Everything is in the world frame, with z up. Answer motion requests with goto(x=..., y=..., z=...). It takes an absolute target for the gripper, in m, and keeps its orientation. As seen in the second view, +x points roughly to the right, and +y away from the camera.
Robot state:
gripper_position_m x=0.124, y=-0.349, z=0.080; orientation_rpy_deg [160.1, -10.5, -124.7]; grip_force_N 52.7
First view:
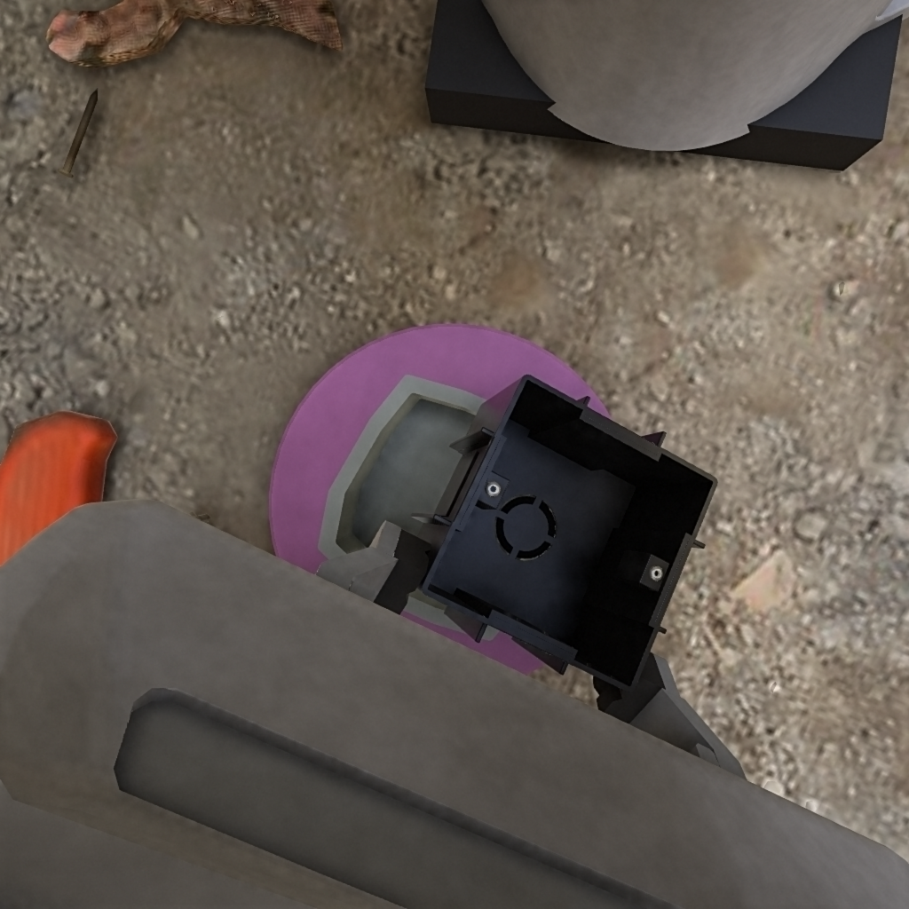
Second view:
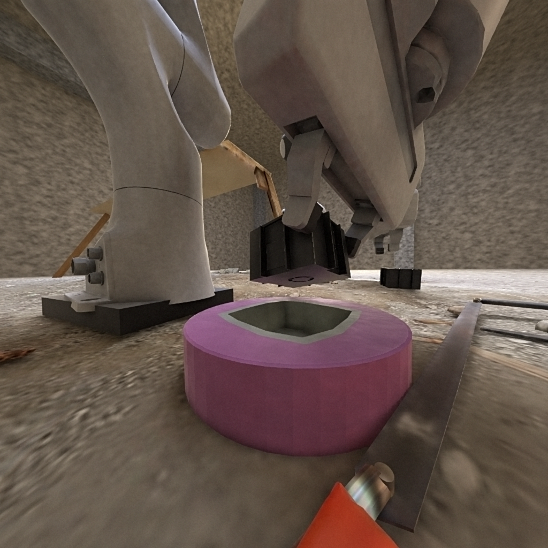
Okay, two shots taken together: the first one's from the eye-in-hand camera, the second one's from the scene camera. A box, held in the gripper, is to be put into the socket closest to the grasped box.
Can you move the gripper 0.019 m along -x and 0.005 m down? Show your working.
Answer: Now at x=0.124, y=-0.349, z=0.080
Move by x=-0.019, y=0.000, z=-0.005
x: 0.124 - 0.019 = 0.105
y: -0.349 + 0.000 = -0.349
z: 0.080 - 0.005 = 0.075
=> goto(x=0.105, y=-0.349, z=0.075)
